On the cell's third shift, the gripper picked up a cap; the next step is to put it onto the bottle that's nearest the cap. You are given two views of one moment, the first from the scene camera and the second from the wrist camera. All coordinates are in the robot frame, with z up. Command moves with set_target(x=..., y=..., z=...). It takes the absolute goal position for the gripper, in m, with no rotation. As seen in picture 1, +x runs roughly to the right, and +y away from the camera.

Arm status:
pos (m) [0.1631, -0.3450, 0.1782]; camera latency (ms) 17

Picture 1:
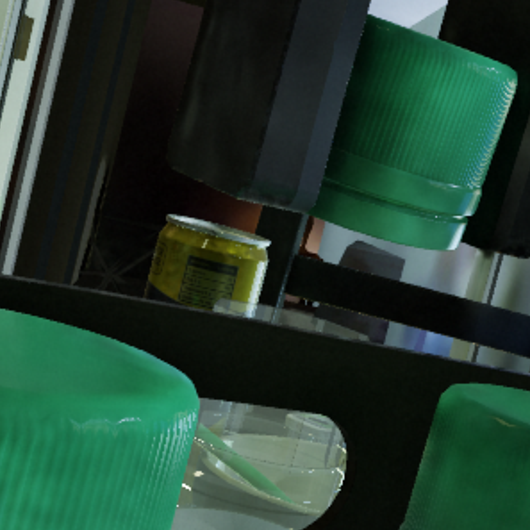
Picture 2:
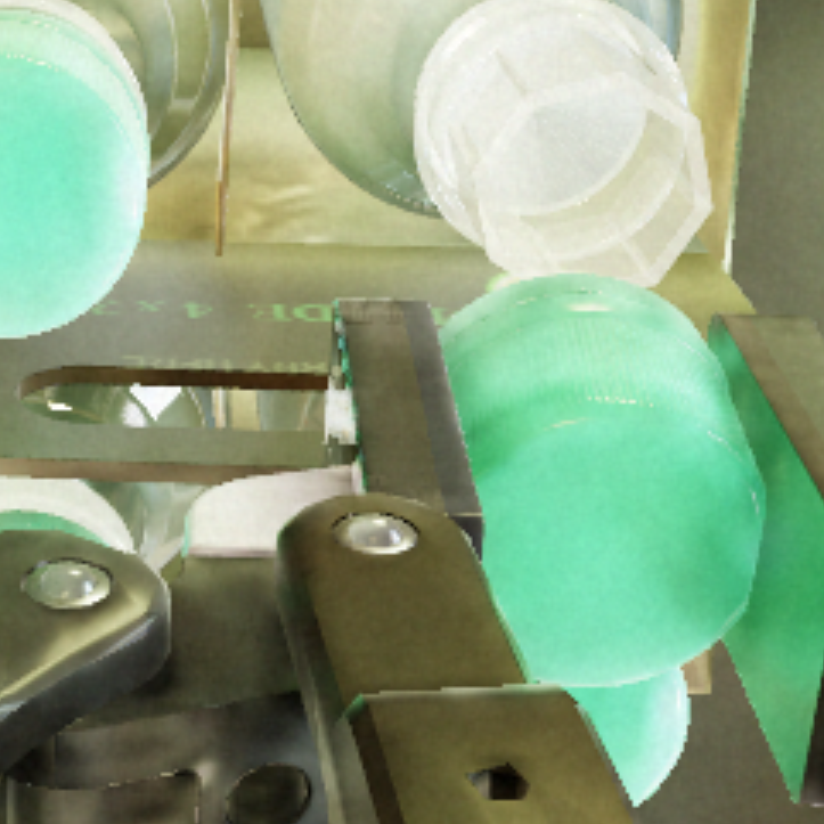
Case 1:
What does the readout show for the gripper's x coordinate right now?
0.1631
